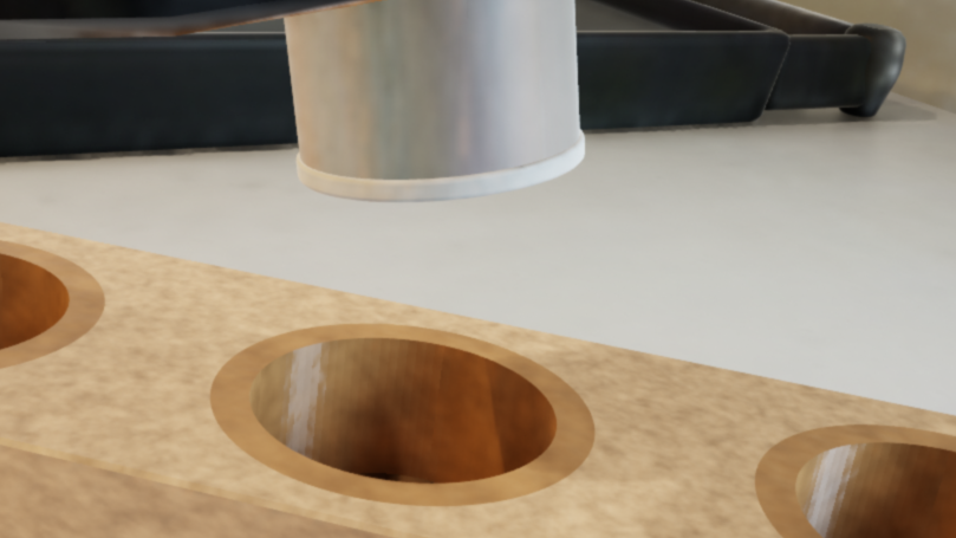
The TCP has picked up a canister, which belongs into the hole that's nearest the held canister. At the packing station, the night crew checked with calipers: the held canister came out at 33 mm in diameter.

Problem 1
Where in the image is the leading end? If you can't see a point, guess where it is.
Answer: (441, 162)

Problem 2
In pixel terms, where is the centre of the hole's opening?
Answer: (404, 403)

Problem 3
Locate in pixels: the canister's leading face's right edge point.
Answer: (586, 152)

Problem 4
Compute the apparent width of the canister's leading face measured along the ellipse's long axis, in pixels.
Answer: 288

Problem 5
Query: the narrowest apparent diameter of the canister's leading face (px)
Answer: 71

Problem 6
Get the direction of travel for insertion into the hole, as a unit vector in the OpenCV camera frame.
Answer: [-0.11, 0.91, 0.41]

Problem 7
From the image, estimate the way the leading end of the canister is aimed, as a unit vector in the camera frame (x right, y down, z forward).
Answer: [0.08, 0.93, 0.36]

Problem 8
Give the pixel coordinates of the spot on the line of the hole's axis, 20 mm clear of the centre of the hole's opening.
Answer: (421, 254)

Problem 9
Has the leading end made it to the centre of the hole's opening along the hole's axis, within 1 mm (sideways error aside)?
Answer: no

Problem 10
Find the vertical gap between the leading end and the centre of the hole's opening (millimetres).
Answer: 32.2

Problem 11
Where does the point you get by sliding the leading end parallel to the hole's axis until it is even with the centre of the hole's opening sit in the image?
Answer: (410, 411)

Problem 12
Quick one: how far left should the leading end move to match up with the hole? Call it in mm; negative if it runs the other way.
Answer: 0.9

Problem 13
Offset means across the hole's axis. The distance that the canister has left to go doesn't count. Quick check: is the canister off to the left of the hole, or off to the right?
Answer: It's off to the right.

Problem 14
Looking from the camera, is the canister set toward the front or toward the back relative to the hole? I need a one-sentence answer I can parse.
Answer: It is set toward the front.

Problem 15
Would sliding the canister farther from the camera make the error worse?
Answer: No

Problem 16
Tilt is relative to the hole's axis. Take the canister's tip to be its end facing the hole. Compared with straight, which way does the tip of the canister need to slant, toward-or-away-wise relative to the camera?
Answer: Away from the camera

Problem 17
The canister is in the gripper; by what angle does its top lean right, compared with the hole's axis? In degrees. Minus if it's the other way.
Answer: -11

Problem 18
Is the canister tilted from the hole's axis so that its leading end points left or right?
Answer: right

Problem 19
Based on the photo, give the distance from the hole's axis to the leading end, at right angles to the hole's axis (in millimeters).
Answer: 2.3
